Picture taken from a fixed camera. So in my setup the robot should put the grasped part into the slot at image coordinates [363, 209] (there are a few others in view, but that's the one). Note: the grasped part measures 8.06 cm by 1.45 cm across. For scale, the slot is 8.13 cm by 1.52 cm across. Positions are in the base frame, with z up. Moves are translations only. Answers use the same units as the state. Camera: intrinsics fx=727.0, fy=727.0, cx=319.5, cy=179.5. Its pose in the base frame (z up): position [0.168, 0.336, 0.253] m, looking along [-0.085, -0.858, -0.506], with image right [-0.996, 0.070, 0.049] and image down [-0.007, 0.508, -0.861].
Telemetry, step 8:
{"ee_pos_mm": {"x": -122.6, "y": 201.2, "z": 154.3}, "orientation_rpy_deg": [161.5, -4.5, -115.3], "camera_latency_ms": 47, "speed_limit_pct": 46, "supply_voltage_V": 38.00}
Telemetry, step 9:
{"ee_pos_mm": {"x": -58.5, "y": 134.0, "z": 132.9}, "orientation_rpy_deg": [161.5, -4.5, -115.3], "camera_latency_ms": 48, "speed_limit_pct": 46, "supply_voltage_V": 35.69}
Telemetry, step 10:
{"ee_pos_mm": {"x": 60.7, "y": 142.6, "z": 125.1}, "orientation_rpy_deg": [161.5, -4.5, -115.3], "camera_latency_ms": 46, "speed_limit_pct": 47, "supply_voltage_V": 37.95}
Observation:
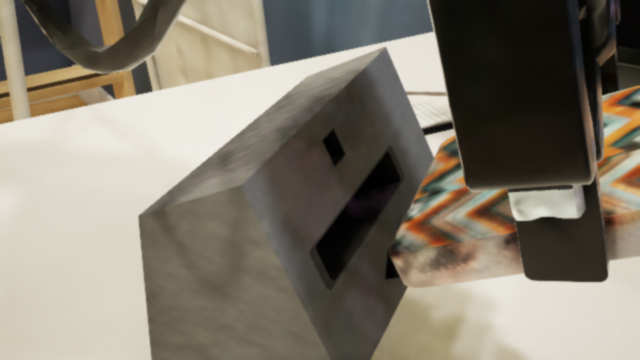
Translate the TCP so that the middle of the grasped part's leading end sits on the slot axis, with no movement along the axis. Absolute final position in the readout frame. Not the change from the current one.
{"x": 55.4, "y": 132.3, "z": 124.9}
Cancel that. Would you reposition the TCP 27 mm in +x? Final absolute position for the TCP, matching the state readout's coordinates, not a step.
{"x": 87.7, "y": 142.6, "z": 125.1}
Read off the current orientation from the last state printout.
[161.5, -4.5, -115.3]
